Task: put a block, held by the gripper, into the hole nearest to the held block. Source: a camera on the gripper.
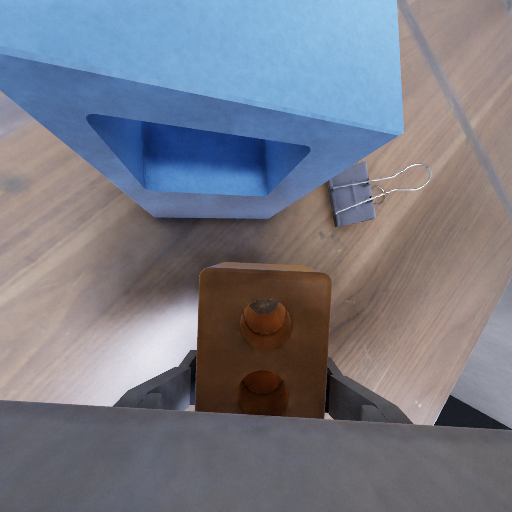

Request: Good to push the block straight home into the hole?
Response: Not yet. Swing the block's back end 5 degrees right and 2 degrees to the near side, pivoting on its leading end. Roll it 18 degrees clockwise, as seen from its back end. Move the block 19.6 mm left and 21.0 mm to the near side. Then push it straight in.

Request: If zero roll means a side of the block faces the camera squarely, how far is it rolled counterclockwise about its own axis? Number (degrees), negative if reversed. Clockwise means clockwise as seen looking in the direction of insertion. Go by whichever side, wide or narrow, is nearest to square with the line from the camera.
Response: -2

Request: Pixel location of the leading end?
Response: x=264, y=266

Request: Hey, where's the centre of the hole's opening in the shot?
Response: x=214, y=173

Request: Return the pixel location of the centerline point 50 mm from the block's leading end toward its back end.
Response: x=259, y=362

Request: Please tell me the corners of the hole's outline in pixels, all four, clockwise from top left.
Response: x=78, y=111, x=315, y=147, x=266, y=196, x=146, y=190

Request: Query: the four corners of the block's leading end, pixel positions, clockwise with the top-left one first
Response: x=200, y=267, x=221, y=261, x=305, y=265, x=332, y=273

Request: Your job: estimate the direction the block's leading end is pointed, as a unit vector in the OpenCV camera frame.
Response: [0.04, -1.00, -0.03]

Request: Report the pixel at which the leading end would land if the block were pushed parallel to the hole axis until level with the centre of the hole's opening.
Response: x=260, y=192

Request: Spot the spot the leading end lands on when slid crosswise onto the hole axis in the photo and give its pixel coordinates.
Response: x=219, y=272
